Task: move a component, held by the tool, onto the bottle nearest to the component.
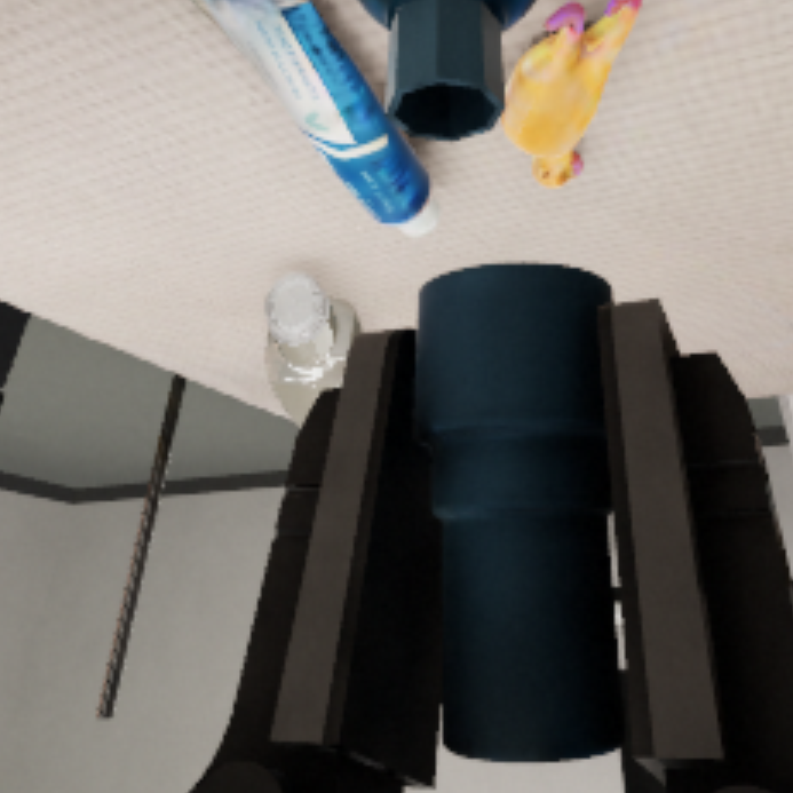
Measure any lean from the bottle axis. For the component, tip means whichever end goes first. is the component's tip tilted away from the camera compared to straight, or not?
no

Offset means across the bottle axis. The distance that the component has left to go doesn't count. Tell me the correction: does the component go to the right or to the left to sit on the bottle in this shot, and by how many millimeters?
To the left, 9 millimeters

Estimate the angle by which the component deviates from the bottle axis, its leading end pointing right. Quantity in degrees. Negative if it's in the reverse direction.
-1

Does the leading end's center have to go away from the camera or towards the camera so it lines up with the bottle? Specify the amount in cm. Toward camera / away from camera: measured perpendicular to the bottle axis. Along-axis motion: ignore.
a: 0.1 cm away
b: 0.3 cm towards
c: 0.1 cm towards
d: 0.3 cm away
d
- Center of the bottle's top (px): (444, 112)
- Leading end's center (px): (514, 288)
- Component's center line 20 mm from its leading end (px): (527, 474)
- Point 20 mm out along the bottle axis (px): (443, 236)
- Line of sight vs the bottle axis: 58 degrees
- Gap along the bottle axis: 2.8 cm
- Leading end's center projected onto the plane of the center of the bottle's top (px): (504, 100)
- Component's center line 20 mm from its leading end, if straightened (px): (524, 472)
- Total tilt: 5 degrees
